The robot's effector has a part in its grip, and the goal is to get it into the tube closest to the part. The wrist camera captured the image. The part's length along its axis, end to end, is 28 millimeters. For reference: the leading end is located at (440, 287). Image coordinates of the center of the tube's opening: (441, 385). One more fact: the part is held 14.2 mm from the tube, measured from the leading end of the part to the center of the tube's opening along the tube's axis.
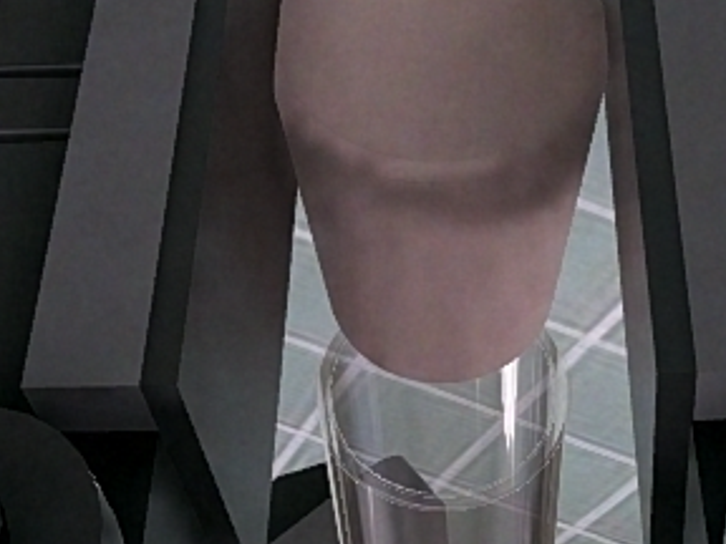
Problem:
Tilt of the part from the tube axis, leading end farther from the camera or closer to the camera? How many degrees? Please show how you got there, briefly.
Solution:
If it were straight, the part would be seen about 30° from end-on
It's seen about 31° from end-on
Its rear end leans 31 - 30 = 1° farther from the camera, so its leading end points closer to the camera
Answer: 1° closer

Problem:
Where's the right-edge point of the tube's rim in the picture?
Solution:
(554, 382)

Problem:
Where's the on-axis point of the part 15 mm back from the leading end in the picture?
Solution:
(438, 161)

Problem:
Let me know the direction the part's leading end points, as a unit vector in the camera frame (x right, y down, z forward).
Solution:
[0.05, 0.63, 0.78]

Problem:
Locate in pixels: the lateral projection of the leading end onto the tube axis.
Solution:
(437, 289)

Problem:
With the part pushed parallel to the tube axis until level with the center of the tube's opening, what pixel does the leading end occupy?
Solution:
(444, 383)
